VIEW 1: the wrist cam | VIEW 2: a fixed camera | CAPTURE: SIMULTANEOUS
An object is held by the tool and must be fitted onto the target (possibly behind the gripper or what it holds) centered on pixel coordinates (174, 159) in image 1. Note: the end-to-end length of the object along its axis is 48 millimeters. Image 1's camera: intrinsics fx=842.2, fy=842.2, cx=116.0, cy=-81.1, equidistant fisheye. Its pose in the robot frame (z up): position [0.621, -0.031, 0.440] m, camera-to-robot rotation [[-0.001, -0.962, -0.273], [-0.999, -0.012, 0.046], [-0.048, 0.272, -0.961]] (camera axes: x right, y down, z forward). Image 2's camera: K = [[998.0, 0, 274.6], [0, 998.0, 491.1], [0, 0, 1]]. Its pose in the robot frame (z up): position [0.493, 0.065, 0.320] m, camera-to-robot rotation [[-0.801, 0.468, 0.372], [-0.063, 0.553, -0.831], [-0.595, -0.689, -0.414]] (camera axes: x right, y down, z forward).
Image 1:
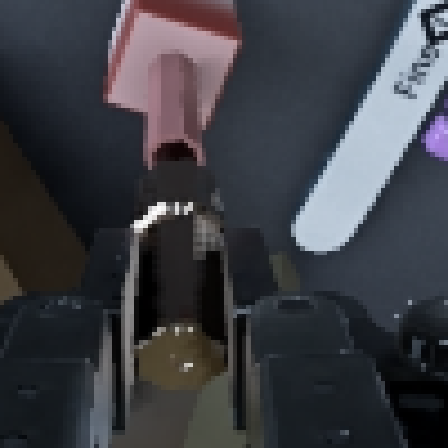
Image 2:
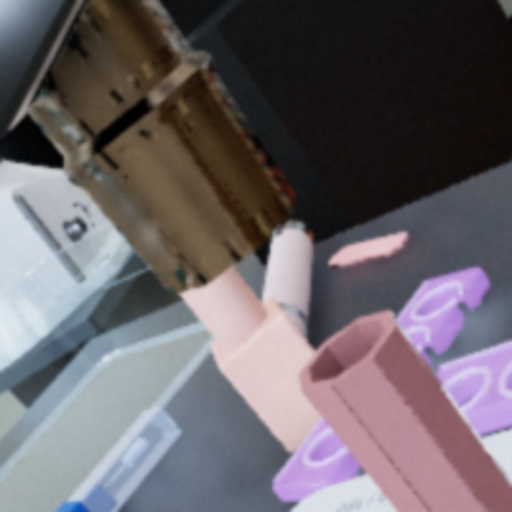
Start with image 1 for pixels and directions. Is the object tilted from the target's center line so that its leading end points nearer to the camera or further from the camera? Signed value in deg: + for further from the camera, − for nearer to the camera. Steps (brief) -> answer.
Leading end at [178, 191]
30 mm back along its center line: [180, 288]
If it were straight, that would be at [180, 286]
The difference has a component of 2.1 px further from the camera
At about 4.24 px/mm, that's 2.1 / 4.24 = 0.5 mm
Its back end leans asin(0.5 / 30) = 1° that way, so its leading end points nearer to the camera
=> -1
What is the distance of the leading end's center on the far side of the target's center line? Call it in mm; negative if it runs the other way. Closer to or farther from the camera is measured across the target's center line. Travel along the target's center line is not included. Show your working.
Image 1: leading end at [178, 191], target at [174, 159]
Image 2: leading end at [233, 243], target at [346, 350]
Let g be the gap along the axis, d the offset away from image 1's camera, and s the offset to the right in image 1
s ≈ 0.5 mm
In image 1 it looks 6.6 mm out along the axis: 0.53 g + 0.85 d = 6.6
In image 2 it looks 16.1 mm out along the axis: 0.94 g - 0.07 d + 0.35 s = 16.1
Solving: g = 16.7 mm, d = -2.7 mm
=> -2.7
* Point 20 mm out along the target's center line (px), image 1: [175, 211]
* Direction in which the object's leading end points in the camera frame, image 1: [0.05, -0.29, 0.96]
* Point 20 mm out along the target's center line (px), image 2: [235, 204]
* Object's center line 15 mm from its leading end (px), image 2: [142, 121]
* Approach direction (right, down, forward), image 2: [0.59, 0.69, 0.41]
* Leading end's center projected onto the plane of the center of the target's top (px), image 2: [325, 362]
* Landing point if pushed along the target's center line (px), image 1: [176, 149]
